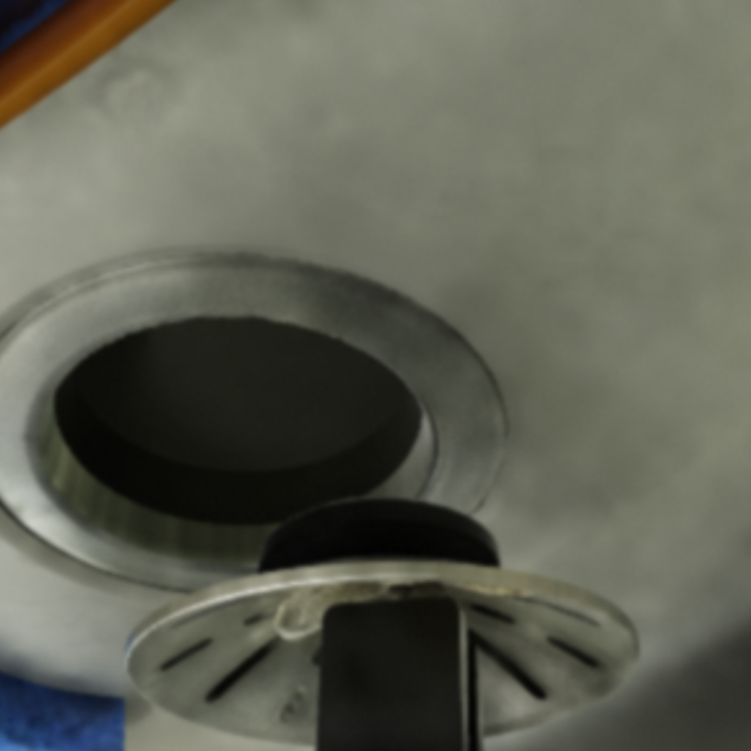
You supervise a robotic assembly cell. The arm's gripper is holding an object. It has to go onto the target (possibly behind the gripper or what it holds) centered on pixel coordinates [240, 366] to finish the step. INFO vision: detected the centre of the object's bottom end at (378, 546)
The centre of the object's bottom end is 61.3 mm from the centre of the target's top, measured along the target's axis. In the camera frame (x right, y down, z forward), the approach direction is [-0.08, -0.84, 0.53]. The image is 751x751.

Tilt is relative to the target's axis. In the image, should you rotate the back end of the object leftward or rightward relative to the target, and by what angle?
Rightward, 2°
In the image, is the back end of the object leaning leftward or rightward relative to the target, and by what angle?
Leftward, 2°
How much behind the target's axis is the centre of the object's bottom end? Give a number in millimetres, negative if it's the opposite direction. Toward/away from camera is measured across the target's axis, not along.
-18
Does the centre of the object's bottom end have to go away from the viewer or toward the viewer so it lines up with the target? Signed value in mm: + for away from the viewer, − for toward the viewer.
18
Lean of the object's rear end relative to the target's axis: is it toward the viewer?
no
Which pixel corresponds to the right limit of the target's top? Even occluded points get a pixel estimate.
(415, 366)
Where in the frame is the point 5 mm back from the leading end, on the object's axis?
(379, 571)
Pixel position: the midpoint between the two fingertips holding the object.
(404, 631)
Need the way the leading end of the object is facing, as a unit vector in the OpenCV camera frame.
[-0.04, -0.87, 0.50]
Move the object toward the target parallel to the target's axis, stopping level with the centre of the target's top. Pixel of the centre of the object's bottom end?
(360, 309)
